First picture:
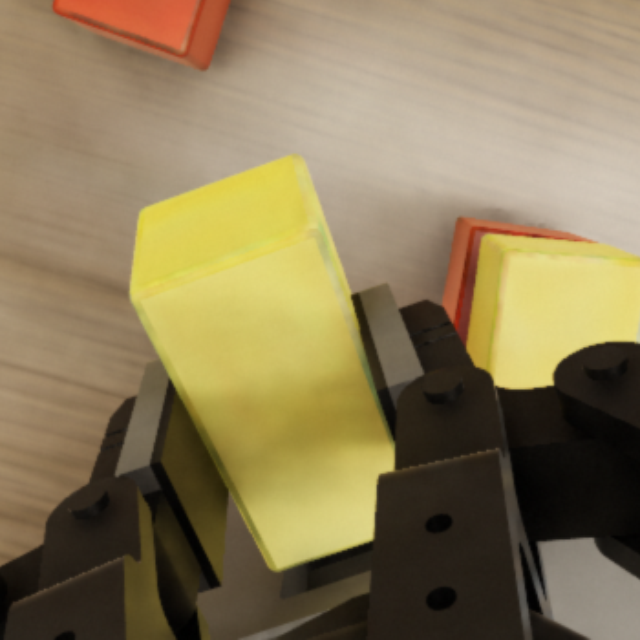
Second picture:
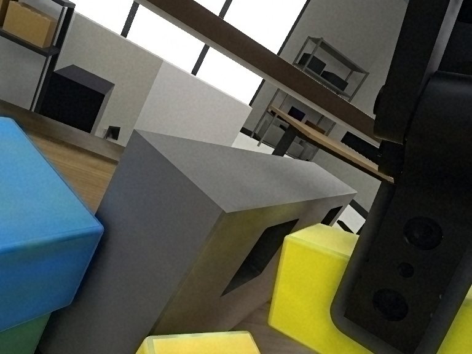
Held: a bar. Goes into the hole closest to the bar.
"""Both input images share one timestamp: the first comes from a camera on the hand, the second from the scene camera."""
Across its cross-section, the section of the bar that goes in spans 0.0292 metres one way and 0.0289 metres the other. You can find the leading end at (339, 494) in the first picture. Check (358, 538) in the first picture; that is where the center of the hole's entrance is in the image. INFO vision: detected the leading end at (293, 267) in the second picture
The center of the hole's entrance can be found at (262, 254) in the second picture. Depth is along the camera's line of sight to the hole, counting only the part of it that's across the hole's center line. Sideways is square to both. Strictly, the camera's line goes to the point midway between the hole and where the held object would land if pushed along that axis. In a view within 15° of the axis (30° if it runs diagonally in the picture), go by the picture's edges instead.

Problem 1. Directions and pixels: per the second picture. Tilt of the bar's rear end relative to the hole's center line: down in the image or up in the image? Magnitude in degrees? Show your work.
Leading end at (293, 267)
30 mm back along its center line: (389, 307)
If it were straight, that would be at (372, 339)
The difference has a component of 33.7 px up in the image
At about 3.46 px/mm, that's 33.7 / 3.46 = 9.7 mm
Its rear end leans asin(9.7 / 30) = 19° that way, so its leading end points down in the image
Answer: up, 19°
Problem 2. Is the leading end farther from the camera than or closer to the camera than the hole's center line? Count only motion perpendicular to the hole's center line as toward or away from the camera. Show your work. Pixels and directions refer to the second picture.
The second picture: leading end at (293, 267), hole at (262, 254)
The first picture: leading end at (339, 494), hole at (358, 538)
Let g be the gap along the axis, d the offset away from the second picture's camera, and s the offset downward in the second picture
s ≈ -3.8 mm
In the second picture it looks 10.4 mm out along the axis: 0.97 g + 0.22 d = 10.4
In the first picture it looks -0.3 mm across the axis (right is positive): -0.82 d + 0.57 s = -0.3
Solving: g = 11.2 mm, d = -2.3 mm
Answer: closer
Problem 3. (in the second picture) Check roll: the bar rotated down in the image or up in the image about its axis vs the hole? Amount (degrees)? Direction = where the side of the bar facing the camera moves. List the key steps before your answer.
Across its leading end, its midline runs from (285, 307) to (301, 227)
Matched to the hole, that would run from (284, 307) to (302, 226)
So it's rolled about 2° down in the image
Answer: down, 2°
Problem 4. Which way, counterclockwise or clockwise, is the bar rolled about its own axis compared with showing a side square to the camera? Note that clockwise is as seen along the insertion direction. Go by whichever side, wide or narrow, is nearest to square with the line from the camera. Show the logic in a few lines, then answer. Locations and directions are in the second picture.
Across its leading end, its midline runs from (285, 307) to (301, 227)
Square to the camera, that would run from (278, 310) to (307, 227)
So it's rolled about 23° counterclockwise
Answer: counterclockwise
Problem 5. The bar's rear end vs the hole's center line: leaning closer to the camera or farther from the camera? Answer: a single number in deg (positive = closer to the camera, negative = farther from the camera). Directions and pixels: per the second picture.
12
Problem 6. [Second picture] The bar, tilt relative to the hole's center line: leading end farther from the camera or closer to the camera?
farther
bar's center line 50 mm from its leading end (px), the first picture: (245, 276)
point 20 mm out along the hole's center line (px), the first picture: (321, 445)
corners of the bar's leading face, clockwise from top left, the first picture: (260, 469), (396, 422), (430, 525), (272, 578)
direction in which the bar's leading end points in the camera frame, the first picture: [0.30, 0.80, 0.52]
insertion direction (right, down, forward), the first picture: [0.35, 0.92, 0.16]
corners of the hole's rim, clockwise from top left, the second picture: (265, 228), (300, 218), (260, 274), (219, 298)
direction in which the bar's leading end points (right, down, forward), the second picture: [-0.81, -0.21, 0.55]
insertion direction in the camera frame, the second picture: [-0.70, -0.57, 0.44]
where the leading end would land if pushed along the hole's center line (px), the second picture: (268, 245)
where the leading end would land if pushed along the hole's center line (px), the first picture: (359, 547)
